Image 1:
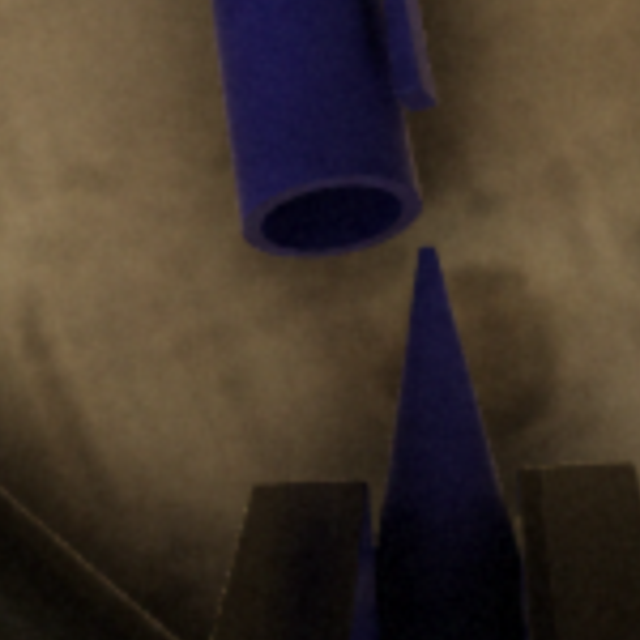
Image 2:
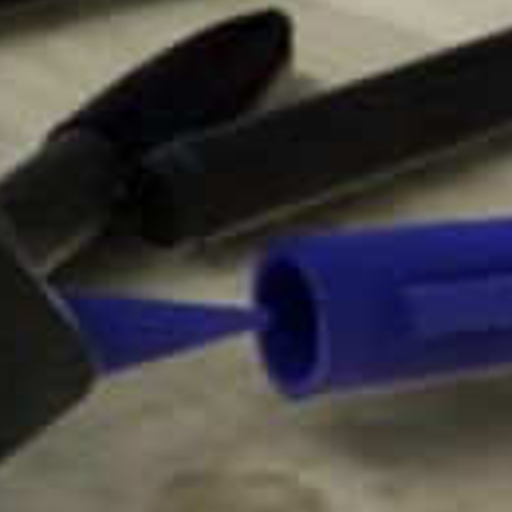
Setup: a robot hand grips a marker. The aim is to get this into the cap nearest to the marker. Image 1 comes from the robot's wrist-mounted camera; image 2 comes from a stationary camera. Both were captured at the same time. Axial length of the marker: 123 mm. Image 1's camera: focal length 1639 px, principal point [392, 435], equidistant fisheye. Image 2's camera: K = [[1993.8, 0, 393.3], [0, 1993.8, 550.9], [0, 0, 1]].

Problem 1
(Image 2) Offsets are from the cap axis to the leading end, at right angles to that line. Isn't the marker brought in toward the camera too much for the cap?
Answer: Yes

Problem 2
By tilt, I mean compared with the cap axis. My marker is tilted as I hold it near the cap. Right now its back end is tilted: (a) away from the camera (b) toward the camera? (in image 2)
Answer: a

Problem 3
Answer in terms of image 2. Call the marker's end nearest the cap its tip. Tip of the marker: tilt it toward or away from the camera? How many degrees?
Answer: Away, 7°
